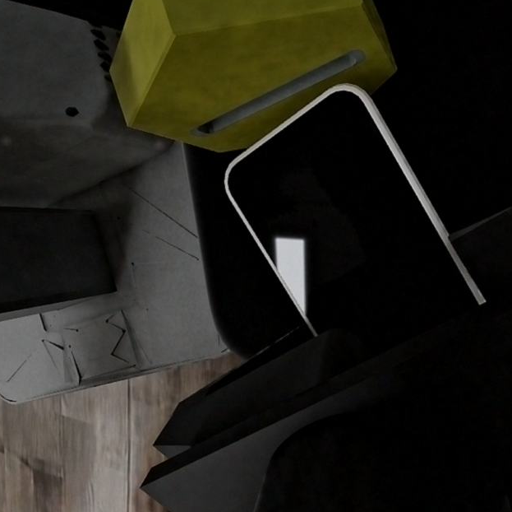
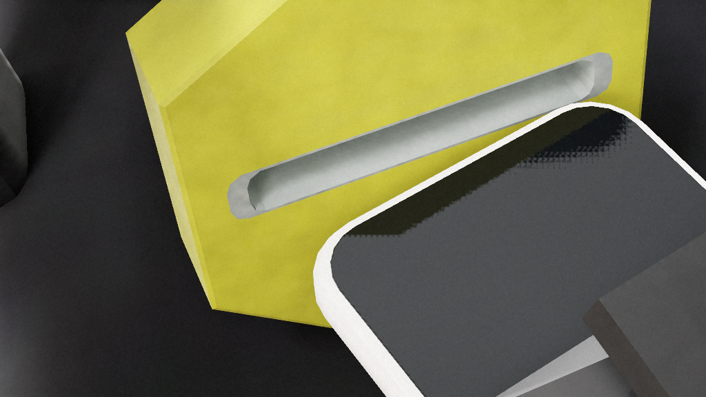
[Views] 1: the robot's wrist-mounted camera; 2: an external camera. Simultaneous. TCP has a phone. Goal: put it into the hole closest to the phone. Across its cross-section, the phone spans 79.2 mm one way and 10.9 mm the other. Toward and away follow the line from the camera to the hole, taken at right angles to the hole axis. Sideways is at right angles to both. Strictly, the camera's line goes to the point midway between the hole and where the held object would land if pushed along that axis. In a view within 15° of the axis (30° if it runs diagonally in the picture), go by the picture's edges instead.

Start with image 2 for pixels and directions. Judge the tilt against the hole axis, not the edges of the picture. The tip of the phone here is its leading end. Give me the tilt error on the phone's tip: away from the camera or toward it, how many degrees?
Toward the camera, 11.3°
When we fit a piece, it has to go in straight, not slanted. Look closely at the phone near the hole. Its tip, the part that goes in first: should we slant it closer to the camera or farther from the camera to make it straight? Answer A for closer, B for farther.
B
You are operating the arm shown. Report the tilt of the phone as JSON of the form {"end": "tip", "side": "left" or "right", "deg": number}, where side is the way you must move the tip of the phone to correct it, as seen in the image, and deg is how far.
{"end": "tip", "side": "right", "deg": 8.0}
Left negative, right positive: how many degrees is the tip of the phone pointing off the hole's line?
-8.0°
